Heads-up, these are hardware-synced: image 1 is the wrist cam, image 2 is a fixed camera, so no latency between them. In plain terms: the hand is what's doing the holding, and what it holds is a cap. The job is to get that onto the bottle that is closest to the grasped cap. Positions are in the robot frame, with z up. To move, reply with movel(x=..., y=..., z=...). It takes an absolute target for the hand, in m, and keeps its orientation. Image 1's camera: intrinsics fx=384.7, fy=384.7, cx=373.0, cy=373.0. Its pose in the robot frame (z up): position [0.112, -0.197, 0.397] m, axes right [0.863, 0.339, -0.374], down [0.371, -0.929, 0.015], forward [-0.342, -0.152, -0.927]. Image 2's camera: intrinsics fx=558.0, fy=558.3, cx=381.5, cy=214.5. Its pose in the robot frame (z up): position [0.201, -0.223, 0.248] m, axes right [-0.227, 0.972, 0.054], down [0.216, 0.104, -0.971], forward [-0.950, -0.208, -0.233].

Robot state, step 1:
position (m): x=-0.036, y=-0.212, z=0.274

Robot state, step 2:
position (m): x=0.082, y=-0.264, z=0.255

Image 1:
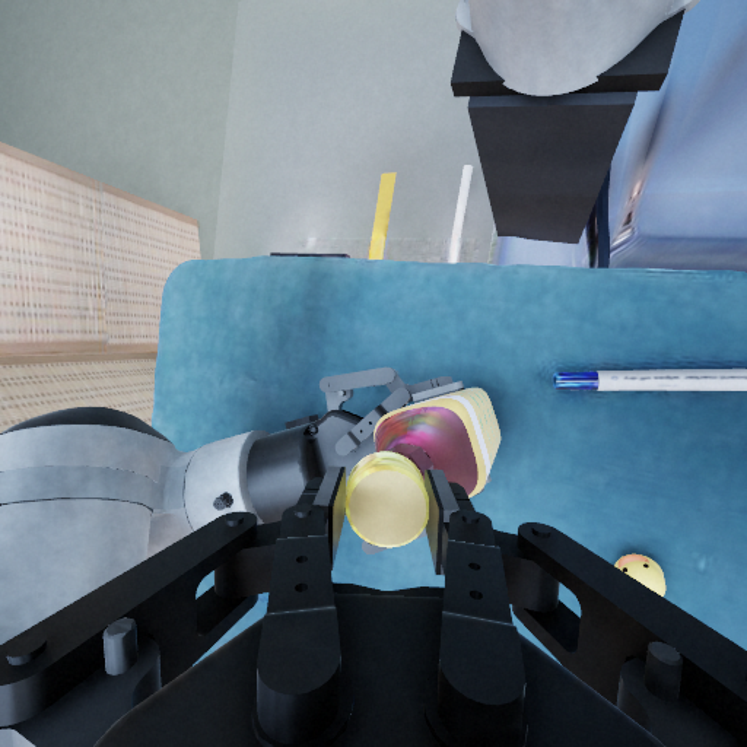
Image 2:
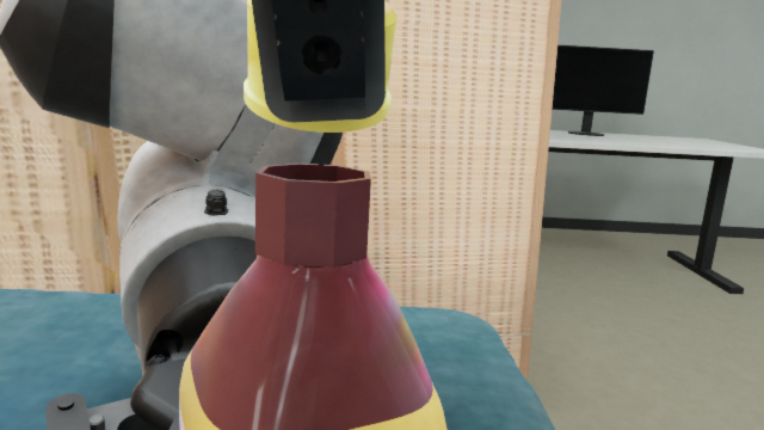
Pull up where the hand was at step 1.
x=-0.036, y=-0.212, z=0.274
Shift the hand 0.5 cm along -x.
movel(x=0.077, y=-0.264, z=0.255)
